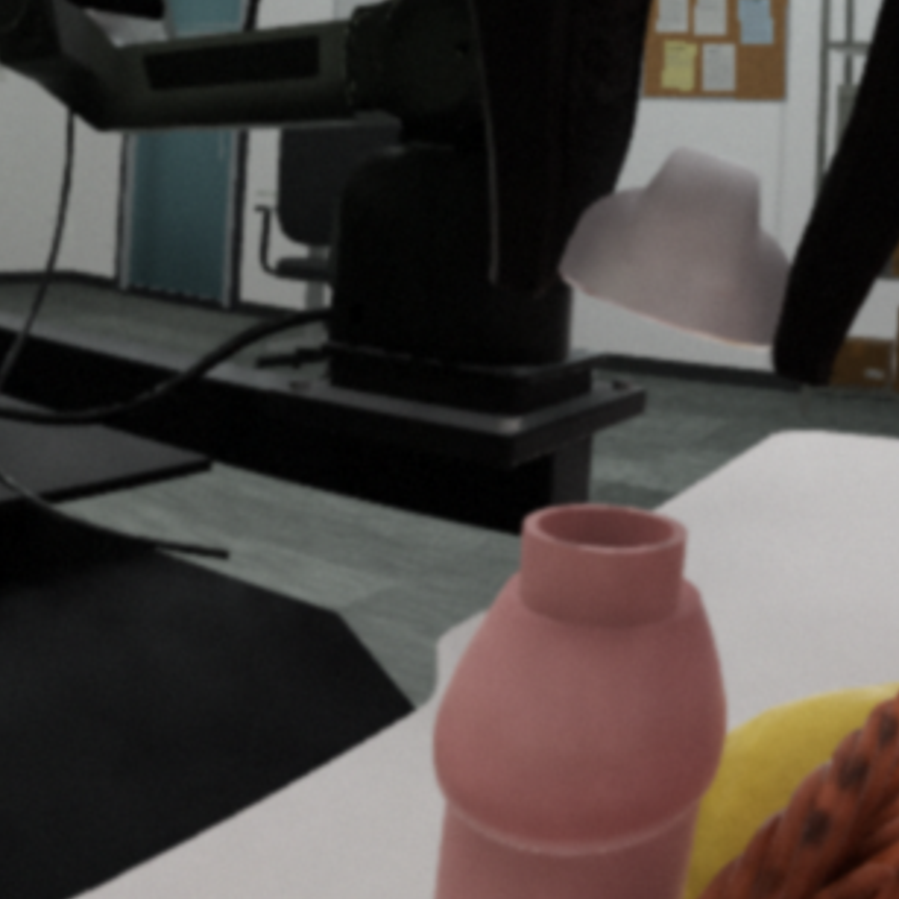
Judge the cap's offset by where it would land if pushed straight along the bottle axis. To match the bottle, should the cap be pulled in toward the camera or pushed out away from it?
Pulled in
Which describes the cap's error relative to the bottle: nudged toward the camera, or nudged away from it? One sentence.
It's nudged away from the camera.
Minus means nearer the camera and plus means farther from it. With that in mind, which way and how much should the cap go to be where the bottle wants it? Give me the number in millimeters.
-7.4 mm
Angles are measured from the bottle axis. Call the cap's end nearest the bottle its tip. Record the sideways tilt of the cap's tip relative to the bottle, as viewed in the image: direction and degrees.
Left, 15.9°
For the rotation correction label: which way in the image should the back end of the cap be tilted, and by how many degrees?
Left, 15.9°
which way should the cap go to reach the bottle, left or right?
left
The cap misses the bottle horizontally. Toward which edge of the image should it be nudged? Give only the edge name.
left
